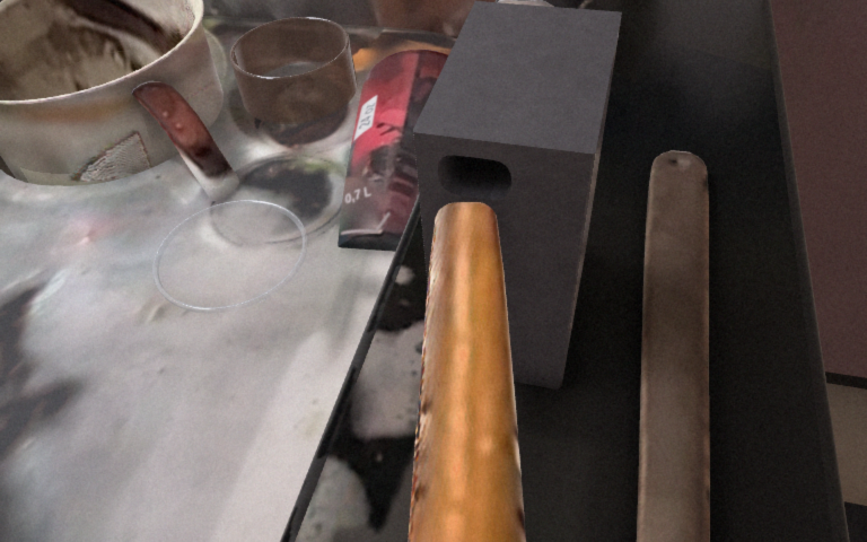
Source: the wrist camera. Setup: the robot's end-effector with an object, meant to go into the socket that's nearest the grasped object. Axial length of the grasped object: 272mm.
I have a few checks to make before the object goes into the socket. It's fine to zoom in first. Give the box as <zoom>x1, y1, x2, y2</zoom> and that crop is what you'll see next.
<zoom>220, 100, 660, 540</zoom>
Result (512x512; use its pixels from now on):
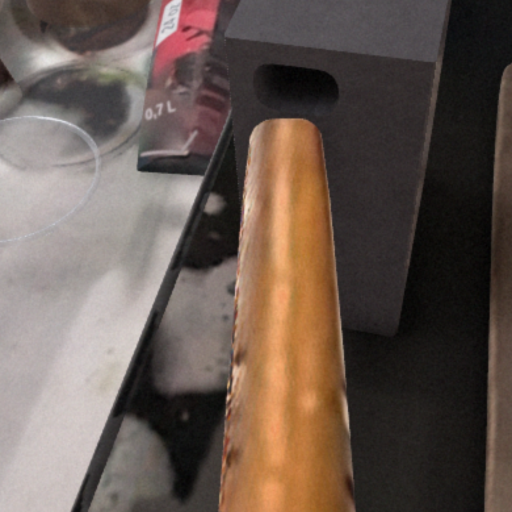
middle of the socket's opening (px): (295, 90)
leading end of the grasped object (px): (285, 135)
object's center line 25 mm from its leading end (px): (286, 270)
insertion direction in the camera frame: [0.26, -0.72, 0.64]
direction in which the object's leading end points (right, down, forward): [0.03, -0.77, 0.64]
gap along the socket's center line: 14 mm
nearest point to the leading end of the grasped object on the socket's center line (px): (275, 147)
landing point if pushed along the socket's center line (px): (306, 77)

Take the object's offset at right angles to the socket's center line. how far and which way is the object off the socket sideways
1 mm right

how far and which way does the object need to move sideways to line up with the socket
1 mm left

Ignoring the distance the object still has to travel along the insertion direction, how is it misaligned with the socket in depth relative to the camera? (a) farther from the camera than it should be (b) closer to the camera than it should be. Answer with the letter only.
b

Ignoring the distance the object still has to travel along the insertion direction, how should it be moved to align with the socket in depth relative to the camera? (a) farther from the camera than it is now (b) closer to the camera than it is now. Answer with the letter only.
a

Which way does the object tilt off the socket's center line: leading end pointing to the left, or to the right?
left
